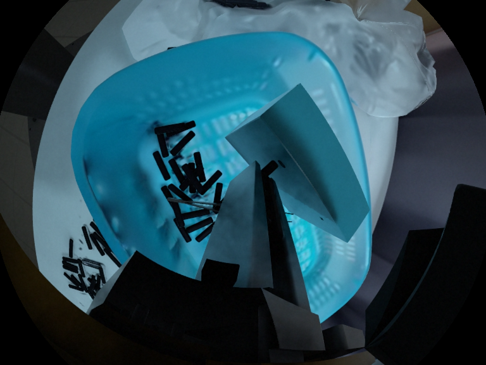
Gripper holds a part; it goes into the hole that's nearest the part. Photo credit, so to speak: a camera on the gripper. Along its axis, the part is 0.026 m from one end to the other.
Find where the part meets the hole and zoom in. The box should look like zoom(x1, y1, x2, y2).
zoom(230, 120, 330, 220)
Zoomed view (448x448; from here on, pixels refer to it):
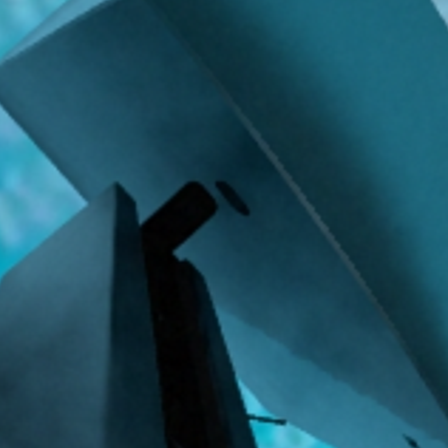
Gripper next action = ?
Tilt the part's tail end 4° right and 15° closer to the camera, pivoting on its leading end. Shift the part 3 mm right. Then guide it straight in.
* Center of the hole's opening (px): (232, 198)
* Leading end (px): (208, 191)
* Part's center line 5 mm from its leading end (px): (178, 218)
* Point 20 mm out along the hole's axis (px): (122, 312)
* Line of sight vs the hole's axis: 70°
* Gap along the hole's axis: 2 mm
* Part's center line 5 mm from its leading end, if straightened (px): (181, 219)
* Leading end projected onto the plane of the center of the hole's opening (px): (216, 183)
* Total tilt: 15°
